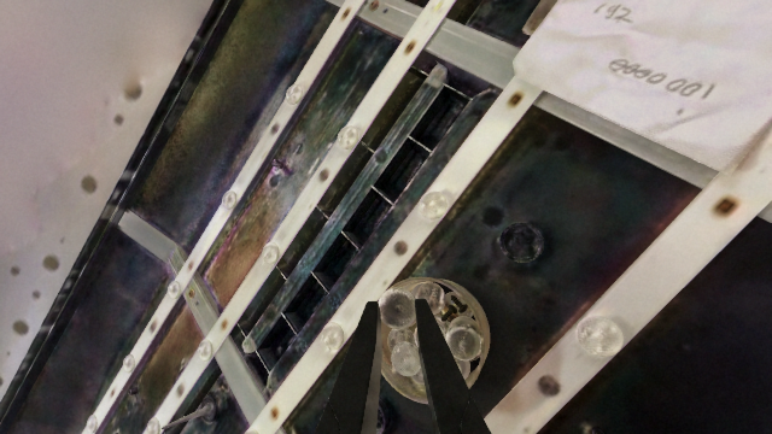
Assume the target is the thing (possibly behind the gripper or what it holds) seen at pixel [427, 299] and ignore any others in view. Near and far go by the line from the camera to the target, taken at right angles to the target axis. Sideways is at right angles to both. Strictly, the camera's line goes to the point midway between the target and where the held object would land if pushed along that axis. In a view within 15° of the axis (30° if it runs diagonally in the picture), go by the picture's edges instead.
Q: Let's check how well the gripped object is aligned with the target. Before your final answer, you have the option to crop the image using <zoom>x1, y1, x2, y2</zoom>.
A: <zoom>340, 230, 470, 360</zoom>
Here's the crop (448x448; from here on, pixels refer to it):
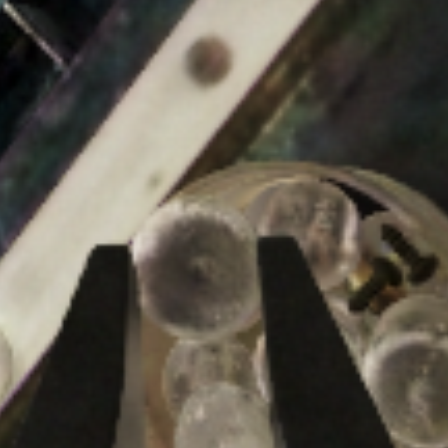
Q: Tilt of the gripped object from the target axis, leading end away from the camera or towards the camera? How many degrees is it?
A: away, 24°
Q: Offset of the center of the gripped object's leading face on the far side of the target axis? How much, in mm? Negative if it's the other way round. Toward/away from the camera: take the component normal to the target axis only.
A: -0.2
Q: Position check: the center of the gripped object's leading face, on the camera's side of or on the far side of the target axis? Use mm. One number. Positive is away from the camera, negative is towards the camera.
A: -0.2
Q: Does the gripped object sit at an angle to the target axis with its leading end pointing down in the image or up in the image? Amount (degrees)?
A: up, 6°
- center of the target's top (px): [301, 237]
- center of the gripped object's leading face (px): [198, 266]
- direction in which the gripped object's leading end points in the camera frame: [0.05, 0.17, 0.98]
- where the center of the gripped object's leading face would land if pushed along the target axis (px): [302, 237]
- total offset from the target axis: 0.2 mm
